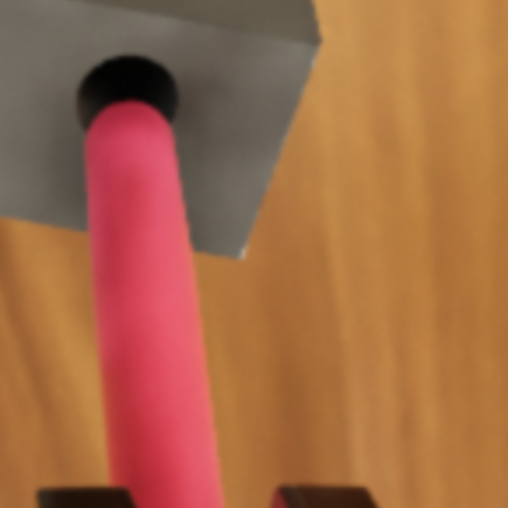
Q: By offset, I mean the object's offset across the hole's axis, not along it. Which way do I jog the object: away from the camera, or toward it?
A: toward
